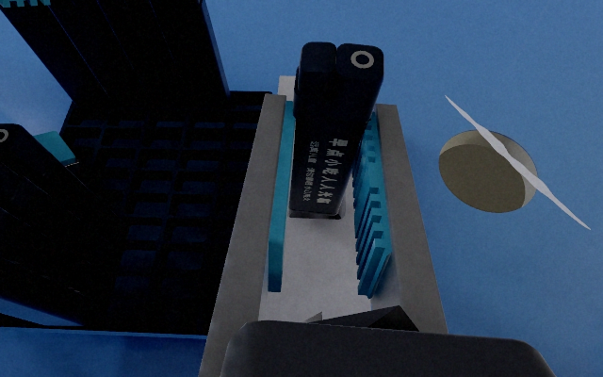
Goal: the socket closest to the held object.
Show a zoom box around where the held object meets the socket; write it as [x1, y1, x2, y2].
[240, 70, 460, 290]
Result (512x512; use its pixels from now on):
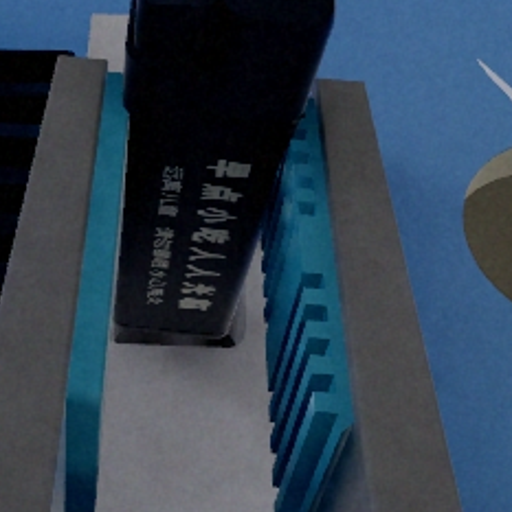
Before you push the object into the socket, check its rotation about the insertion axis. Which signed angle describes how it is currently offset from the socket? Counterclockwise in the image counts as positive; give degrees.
-2°
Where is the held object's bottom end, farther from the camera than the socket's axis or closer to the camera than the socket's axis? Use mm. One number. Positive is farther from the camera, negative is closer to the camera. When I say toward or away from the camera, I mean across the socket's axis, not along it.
-1.9
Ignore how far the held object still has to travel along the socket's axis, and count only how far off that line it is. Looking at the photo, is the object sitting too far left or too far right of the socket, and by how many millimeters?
Too far left, 0.8 mm
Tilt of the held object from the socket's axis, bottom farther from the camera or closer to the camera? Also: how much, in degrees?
1 degree farther
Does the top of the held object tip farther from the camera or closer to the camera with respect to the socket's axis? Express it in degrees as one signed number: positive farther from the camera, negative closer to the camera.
-1
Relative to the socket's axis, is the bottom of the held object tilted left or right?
left
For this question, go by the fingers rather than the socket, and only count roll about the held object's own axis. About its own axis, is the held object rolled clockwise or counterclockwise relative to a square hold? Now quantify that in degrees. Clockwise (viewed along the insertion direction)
1 degree clockwise
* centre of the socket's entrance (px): [175, 305]
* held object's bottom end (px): [170, 307]
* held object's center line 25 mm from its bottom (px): [184, 237]
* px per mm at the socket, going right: 5.7
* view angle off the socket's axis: 26 degrees
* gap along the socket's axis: 3.4 mm
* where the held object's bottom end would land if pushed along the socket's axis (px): [170, 315]
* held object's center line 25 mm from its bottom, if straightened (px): [171, 233]
